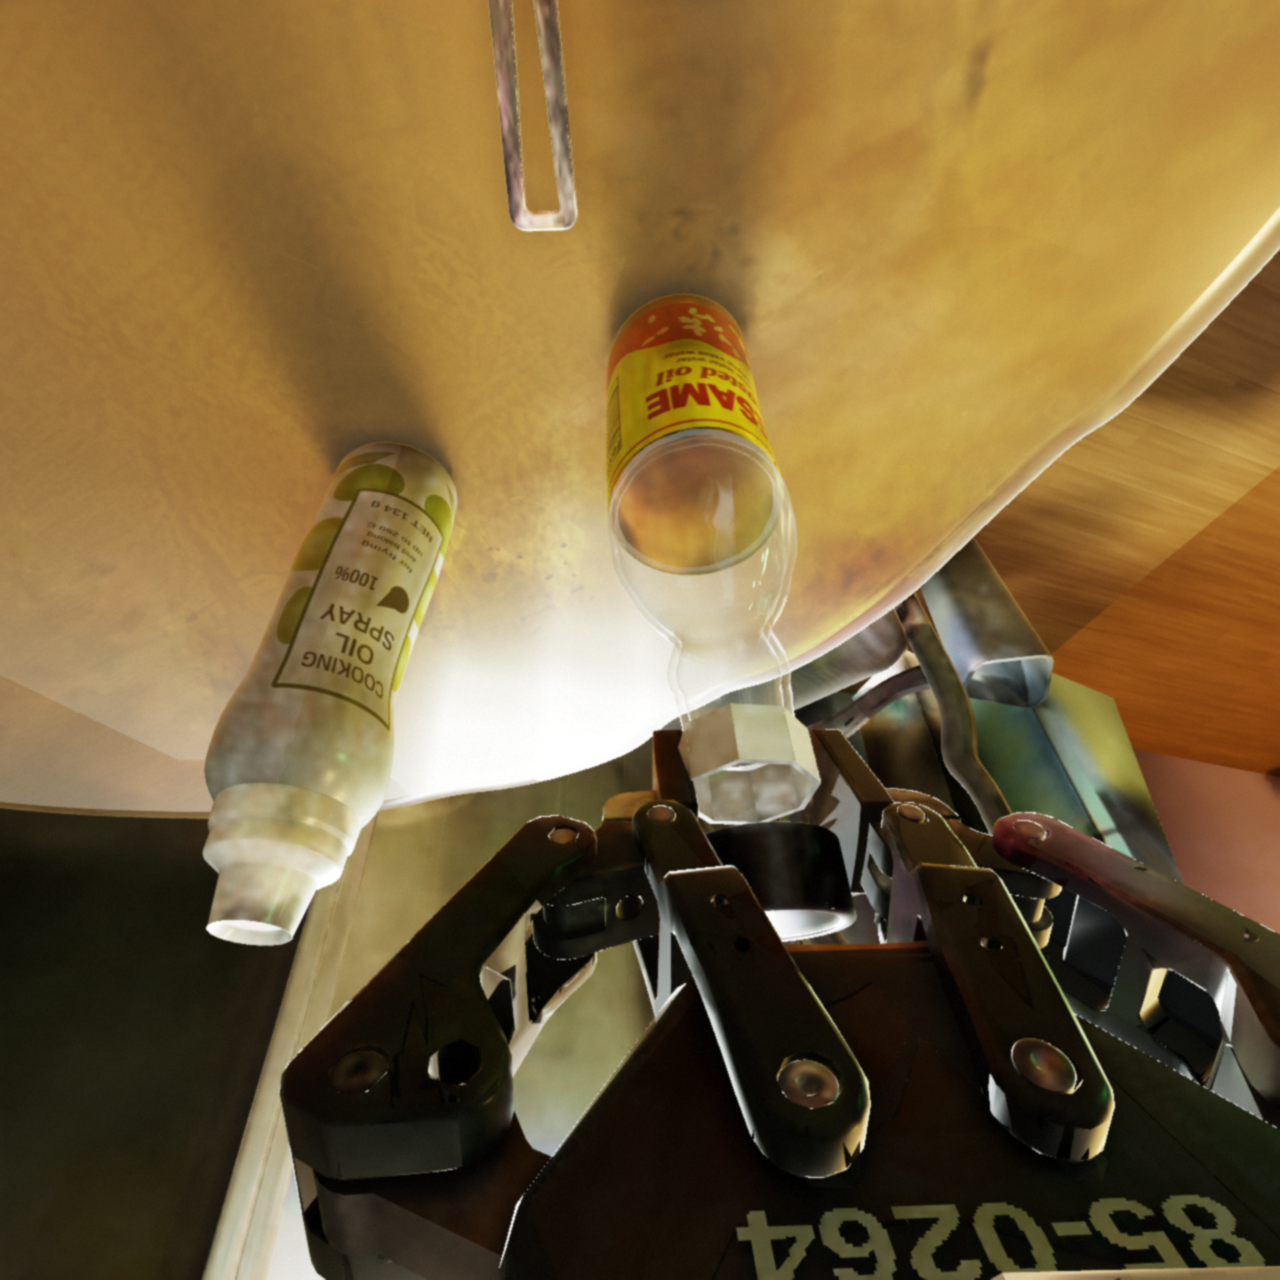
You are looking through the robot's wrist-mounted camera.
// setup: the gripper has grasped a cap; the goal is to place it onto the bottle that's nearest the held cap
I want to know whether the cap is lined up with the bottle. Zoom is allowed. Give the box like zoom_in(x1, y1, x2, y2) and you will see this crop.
zoom_in(590, 690, 860, 960)
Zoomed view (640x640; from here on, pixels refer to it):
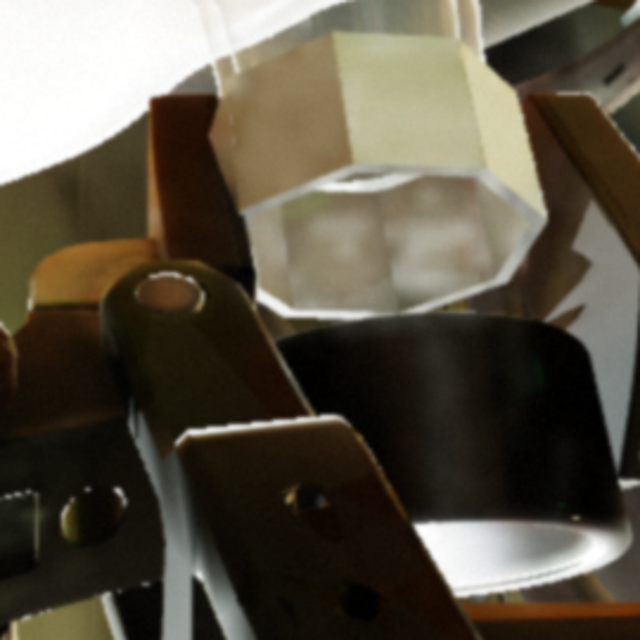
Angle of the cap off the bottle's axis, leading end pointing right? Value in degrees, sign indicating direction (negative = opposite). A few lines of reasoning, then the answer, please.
Leading end at (399, 371)
10 mm back along its center line: (414, 482)
If it were straight, that would be at (416, 477)
The difference has a component of 2.8 px left
At about 11.21 px/mm, that's 2.8 / 11.21 = 0.2 mm
Its tail end leans asin(0.2 / 10) = 1° that way, so its leading end points right
Final answer: 1
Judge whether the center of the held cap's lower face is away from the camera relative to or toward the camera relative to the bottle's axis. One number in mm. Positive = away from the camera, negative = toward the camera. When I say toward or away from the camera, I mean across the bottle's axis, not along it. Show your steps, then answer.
Leading end at (399, 371), bottle at (380, 247)
Gap along the axis ≈ 6.7 mm
Pushed straight on, it lands at (388, 305)
Its miss has a component of 58.6 px away from the camera
Scale that way ≈ 4.97 px/mm
Offset = 58.6 / 4.97 = 11.8 mm
Final answer: 11.8
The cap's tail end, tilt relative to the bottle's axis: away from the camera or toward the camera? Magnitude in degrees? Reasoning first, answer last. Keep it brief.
If it were straight, the cap would be seen about 66° from end-on
It's seen about 73° from end-on
Its tail end leans 73 - 66 = 7° away from the camera, so its leading end points toward the camera
Final answer: Away, 7°
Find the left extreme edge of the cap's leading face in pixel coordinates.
(212, 389)
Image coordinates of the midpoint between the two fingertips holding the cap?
(358, 183)
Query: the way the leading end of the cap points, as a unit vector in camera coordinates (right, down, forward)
[-0.04, -0.82, 0.57]
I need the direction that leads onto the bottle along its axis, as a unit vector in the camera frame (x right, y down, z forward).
[-0.04, -0.75, 0.66]
